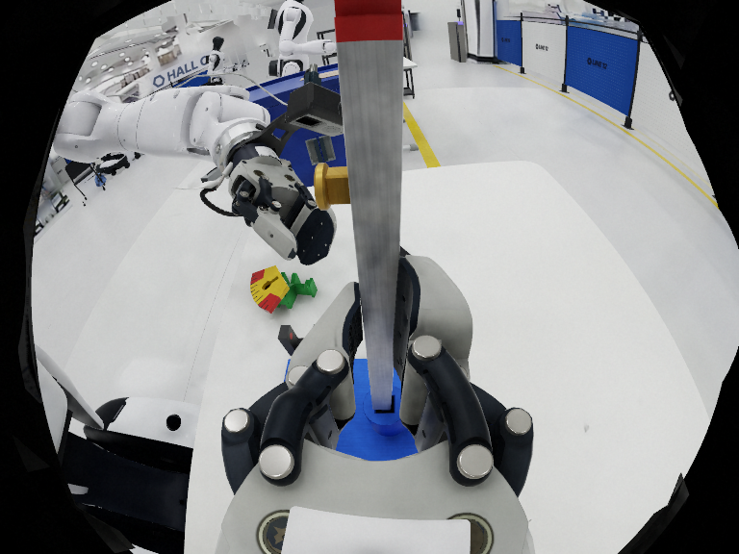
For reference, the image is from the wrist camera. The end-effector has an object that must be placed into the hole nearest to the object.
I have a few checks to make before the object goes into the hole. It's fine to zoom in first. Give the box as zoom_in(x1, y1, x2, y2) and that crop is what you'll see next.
zoom_in(310, 350, 410, 450)
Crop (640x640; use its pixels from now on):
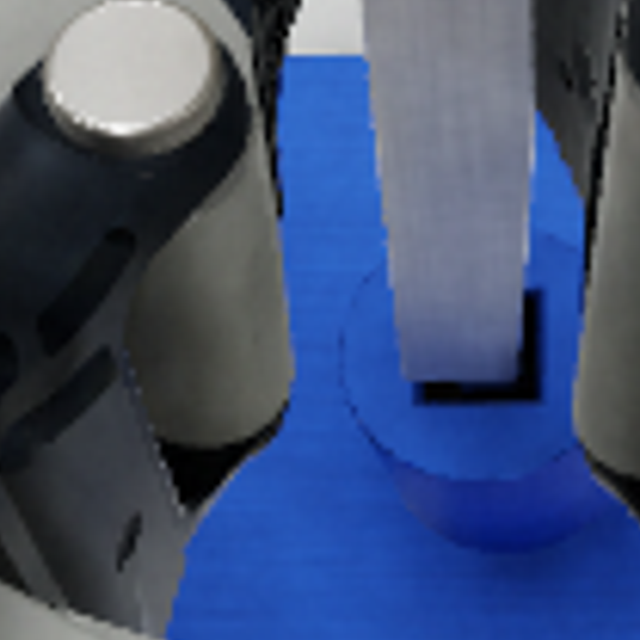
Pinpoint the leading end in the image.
(459, 328)
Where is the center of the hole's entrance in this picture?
(480, 347)
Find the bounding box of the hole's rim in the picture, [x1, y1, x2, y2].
[418, 291, 540, 403]
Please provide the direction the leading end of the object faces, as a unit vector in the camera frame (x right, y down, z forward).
[0.04, 0.66, 0.75]
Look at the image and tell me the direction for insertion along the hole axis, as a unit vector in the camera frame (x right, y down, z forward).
[0.15, 0.68, 0.72]
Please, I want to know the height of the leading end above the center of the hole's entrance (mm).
7.6 mm
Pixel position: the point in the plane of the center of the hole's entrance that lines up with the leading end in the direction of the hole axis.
(466, 348)
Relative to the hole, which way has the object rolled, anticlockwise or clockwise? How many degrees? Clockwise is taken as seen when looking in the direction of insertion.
anticlockwise, 2 degrees
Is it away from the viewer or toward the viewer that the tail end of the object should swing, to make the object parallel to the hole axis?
away
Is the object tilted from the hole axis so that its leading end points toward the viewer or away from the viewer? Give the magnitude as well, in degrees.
away, 4 degrees
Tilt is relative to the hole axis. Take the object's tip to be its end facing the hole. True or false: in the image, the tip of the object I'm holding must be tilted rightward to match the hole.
True
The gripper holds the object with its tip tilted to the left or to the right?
The tip is tilted to the left.
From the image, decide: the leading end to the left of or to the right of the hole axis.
left
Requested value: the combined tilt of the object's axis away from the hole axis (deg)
6 degrees
